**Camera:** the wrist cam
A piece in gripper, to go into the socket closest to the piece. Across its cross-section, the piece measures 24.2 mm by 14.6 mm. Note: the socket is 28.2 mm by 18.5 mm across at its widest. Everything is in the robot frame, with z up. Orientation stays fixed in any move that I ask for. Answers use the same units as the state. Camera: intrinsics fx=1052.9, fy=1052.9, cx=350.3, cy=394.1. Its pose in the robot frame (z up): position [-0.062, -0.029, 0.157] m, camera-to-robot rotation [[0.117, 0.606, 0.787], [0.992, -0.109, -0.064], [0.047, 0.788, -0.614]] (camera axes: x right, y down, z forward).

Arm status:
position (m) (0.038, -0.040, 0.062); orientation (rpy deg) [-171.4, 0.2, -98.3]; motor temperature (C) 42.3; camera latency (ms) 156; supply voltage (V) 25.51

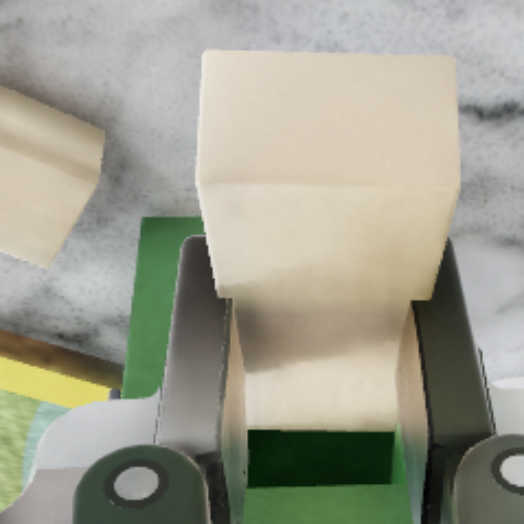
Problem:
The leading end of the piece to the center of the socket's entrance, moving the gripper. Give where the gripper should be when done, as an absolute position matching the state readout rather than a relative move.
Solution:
(0.047, -0.042, 0.065)
